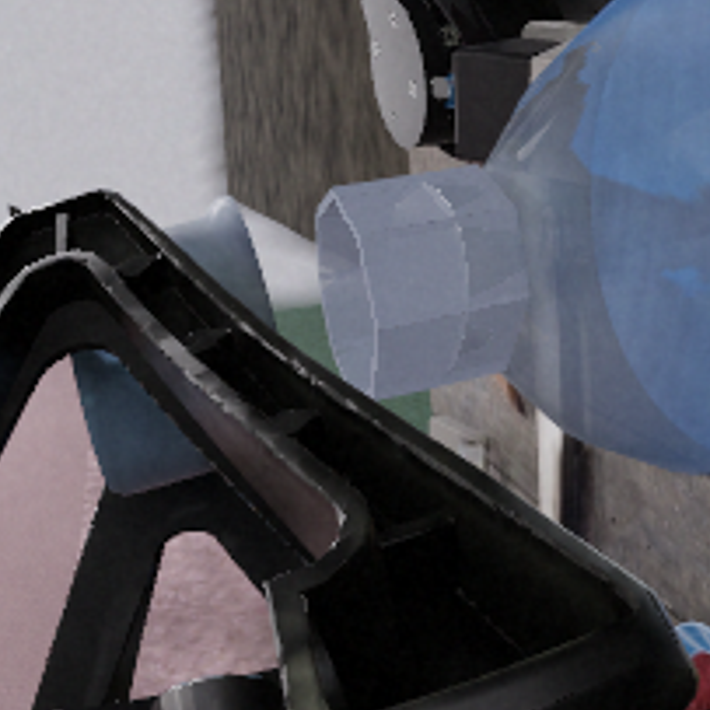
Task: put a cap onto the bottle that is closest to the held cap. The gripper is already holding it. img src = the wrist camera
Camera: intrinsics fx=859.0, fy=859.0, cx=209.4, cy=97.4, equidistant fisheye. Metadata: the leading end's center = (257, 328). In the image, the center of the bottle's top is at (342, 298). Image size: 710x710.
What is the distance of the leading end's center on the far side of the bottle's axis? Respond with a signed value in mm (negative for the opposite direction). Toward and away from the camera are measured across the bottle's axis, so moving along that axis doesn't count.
-2.2
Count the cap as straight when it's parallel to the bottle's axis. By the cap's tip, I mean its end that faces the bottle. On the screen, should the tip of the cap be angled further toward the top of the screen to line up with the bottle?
No
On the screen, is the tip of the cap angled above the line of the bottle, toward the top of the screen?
Yes
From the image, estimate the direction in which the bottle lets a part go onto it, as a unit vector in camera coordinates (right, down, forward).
[0.99, -0.11, 0.11]
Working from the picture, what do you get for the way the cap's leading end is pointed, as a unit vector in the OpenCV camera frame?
[0.97, -0.20, 0.12]
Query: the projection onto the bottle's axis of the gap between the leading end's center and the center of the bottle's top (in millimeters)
11.4 mm
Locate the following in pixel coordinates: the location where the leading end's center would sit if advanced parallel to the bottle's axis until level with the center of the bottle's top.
(349, 314)
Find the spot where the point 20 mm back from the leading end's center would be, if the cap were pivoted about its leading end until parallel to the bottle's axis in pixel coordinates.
(91, 349)
